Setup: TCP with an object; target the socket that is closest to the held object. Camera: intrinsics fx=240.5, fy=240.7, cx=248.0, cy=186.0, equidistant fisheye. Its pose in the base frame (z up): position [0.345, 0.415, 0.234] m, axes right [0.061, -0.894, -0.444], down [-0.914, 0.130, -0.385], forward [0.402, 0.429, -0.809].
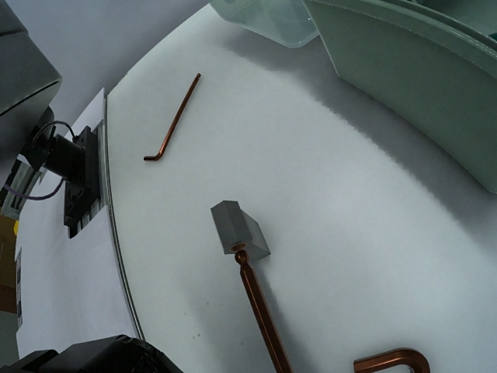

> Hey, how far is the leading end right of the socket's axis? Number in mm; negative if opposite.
0.2
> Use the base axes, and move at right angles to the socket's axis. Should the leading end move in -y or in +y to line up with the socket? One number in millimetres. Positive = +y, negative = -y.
0.3
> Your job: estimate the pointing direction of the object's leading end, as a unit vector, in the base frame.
[0.91, 0.41, 0.01]
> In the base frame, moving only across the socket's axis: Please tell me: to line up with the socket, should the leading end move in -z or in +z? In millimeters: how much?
-z, 0.1 mm
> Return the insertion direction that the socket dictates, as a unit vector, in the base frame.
[0.90, 0.44, 0.00]
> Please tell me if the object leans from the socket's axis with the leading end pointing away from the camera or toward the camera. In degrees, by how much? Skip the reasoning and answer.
Toward, 1°
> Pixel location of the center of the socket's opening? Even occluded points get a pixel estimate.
x=238, y=247
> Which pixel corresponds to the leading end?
x=240, y=251
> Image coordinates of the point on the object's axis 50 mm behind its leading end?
x=269, y=332
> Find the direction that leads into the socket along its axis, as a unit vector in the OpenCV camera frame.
[-0.34, -0.76, 0.55]
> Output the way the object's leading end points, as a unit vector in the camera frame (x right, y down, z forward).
[-0.32, -0.78, 0.53]
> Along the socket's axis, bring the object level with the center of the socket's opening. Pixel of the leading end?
x=238, y=247
